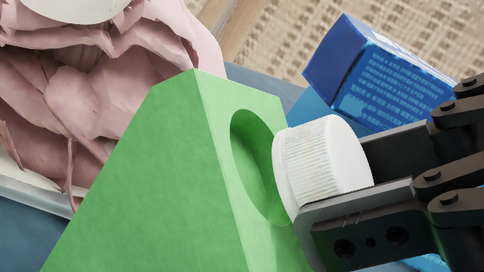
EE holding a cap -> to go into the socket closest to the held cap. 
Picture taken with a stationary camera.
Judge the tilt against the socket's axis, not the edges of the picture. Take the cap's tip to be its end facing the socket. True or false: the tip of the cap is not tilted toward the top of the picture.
False

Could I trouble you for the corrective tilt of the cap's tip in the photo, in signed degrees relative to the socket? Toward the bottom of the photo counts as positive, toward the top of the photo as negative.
+2.2°

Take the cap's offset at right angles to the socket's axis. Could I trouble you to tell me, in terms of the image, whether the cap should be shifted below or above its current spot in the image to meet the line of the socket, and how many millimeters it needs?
Above, 10 mm

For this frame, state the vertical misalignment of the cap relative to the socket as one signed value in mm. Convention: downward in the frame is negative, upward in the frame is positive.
-10 mm

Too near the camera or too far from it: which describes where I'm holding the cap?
Too far from it.

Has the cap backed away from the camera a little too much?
Yes

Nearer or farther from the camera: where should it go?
nearer
